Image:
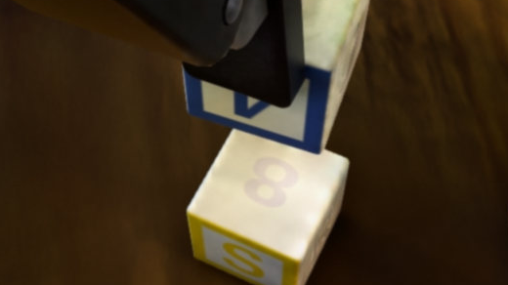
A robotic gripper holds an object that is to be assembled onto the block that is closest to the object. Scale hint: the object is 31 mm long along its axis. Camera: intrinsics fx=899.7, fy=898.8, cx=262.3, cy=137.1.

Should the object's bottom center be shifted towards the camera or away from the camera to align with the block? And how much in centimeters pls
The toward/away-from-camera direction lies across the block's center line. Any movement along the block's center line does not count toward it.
1.13 cm towards
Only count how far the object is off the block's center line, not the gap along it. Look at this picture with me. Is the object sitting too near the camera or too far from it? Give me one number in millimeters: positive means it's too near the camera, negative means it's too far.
-11.3 mm
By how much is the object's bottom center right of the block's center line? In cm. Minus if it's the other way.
0.08
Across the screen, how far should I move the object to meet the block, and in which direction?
0.8 mm to the left
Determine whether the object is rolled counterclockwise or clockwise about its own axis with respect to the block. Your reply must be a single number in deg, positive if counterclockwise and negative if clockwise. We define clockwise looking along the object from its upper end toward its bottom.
6
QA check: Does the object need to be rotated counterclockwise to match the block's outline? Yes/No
No
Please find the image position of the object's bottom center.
(276, 80)
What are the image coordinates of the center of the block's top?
(269, 184)
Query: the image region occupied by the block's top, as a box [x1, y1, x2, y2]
[183, 112, 351, 263]
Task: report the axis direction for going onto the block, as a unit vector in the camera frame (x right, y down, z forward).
[0.00, 0.50, 0.87]
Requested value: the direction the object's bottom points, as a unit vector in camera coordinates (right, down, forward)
[-0.01, 0.50, 0.86]
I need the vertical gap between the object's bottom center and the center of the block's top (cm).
2.71
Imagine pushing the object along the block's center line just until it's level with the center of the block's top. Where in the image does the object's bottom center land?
(274, 142)
